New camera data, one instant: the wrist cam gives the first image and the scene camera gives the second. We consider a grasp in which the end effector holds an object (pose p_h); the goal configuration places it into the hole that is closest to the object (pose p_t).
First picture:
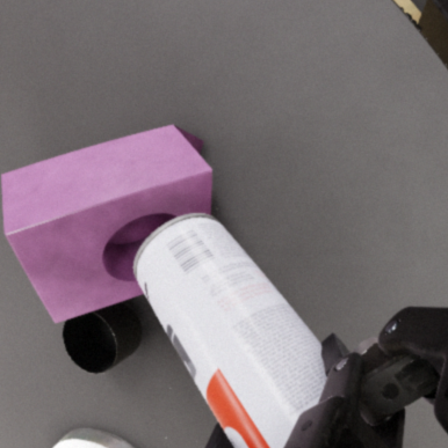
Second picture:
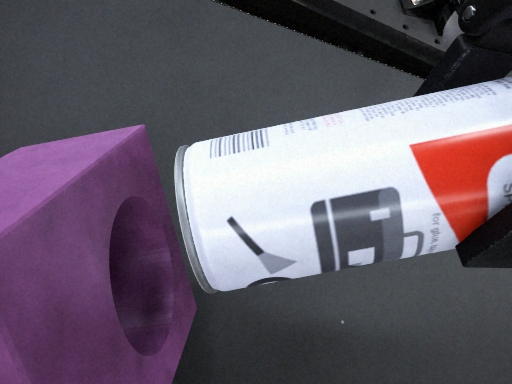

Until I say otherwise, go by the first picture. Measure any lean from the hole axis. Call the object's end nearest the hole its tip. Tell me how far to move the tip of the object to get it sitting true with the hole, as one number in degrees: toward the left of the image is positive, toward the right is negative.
-5°
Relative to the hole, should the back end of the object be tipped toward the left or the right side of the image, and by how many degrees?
Toward the left side, 5 degrees
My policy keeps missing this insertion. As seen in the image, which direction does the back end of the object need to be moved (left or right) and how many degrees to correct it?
Left, 5 degrees
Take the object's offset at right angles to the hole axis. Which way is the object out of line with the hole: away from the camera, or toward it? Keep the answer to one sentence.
It is out of line toward the camera.
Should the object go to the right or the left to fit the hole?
It should go to the left.
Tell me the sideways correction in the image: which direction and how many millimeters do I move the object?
Left, 14.4 mm
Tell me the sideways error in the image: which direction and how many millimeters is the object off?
Right, 14.4 mm
